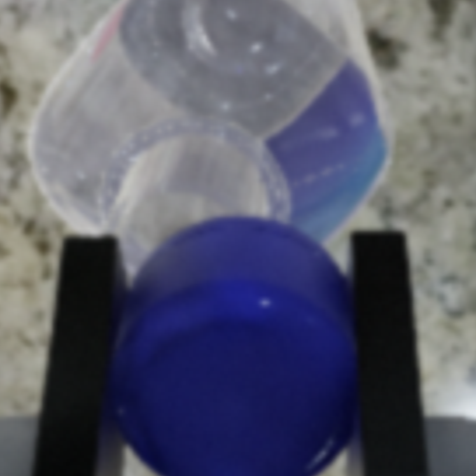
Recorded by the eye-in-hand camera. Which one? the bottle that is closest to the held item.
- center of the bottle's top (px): [181, 258]
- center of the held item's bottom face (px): [240, 321]
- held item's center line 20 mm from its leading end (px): [235, 399]
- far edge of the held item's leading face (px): [222, 416]
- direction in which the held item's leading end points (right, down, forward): [0.06, -0.40, 0.92]
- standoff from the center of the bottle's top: 18.4 mm
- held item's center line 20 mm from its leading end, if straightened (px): [231, 402]
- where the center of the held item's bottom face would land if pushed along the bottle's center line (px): [246, 262]
